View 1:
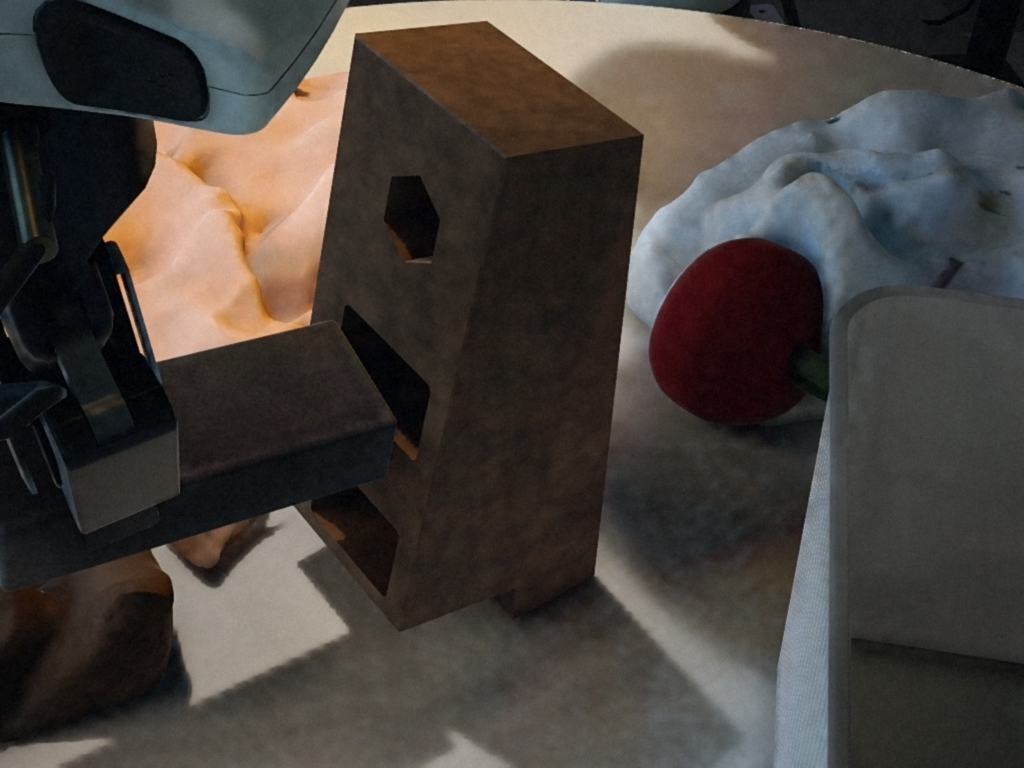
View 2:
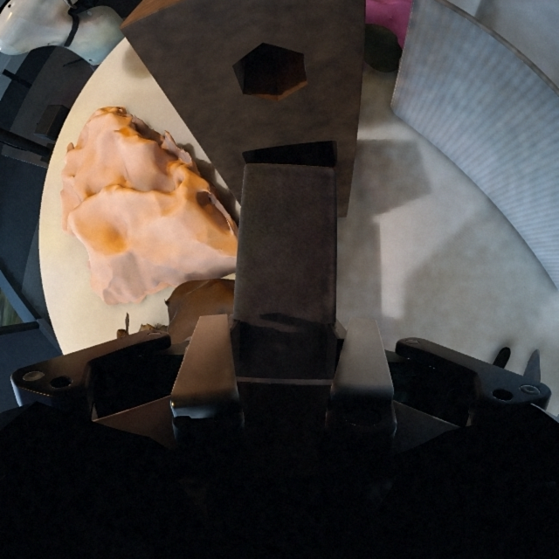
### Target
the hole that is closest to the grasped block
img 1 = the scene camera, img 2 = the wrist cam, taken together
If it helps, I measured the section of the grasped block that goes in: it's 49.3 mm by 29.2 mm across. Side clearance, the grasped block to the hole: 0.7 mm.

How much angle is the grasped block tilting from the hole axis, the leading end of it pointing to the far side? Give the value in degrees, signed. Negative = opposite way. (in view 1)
-8
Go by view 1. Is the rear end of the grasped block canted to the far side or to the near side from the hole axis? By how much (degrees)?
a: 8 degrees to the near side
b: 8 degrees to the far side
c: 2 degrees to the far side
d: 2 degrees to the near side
b
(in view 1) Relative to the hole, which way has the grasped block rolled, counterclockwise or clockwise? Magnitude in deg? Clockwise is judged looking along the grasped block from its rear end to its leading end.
clockwise, 9 degrees
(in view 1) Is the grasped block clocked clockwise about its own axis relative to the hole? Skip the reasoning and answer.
yes
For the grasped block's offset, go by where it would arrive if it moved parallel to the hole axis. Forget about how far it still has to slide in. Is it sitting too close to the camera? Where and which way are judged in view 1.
No
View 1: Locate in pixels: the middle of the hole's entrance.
[380, 381]
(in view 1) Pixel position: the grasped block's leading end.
[362, 397]
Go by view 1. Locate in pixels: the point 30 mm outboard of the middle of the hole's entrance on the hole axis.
[300, 401]
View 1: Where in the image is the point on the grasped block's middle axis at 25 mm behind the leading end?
[292, 416]
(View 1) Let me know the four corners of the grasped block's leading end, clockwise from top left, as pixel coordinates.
[336, 316], [401, 421], [388, 478], [326, 374]
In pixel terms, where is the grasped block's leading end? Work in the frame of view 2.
[289, 174]
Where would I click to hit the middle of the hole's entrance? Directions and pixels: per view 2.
[292, 161]
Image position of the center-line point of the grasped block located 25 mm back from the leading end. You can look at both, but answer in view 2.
[288, 215]
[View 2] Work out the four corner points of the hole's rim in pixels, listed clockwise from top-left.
[240, 151], [337, 140], [336, 172], [254, 181]
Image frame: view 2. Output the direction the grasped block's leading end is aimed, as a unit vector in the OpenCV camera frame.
[0.05, -0.99, 0.09]
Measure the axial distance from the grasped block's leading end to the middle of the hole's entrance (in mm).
4.0 mm
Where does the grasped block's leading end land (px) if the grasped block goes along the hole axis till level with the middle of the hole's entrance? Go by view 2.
[289, 169]
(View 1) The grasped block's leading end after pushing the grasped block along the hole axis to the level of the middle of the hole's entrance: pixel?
[372, 394]
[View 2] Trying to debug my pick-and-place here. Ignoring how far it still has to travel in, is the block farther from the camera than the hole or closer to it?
Farther
